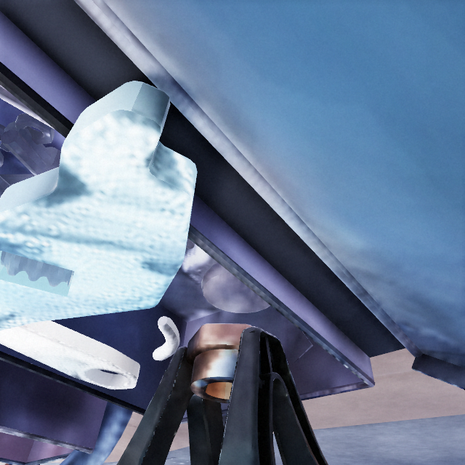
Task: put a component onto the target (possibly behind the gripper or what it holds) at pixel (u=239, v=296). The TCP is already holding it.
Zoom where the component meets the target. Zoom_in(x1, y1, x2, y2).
zoom_in(110, 160, 380, 430)
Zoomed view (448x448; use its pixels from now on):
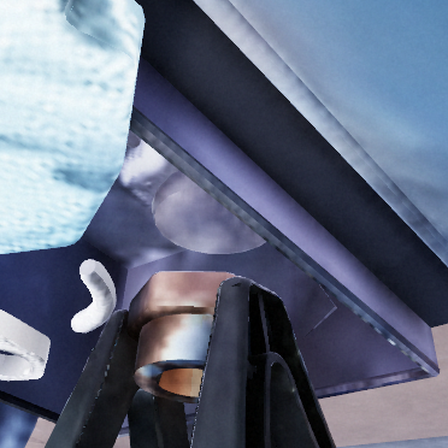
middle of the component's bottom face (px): (200, 300)
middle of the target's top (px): (215, 225)
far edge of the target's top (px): (213, 257)
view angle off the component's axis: 64 degrees
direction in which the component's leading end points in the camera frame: [0.07, -0.74, 0.67]
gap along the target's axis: 26 mm
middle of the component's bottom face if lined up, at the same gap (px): (210, 329)
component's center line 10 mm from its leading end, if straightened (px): (197, 350)
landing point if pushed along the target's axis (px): (208, 193)

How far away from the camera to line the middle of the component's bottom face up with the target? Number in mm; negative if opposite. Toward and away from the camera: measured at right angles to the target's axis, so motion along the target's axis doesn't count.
13

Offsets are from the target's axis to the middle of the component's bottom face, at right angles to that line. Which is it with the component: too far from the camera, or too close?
Too close to the camera, 13 mm.

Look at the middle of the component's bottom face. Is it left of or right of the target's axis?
left
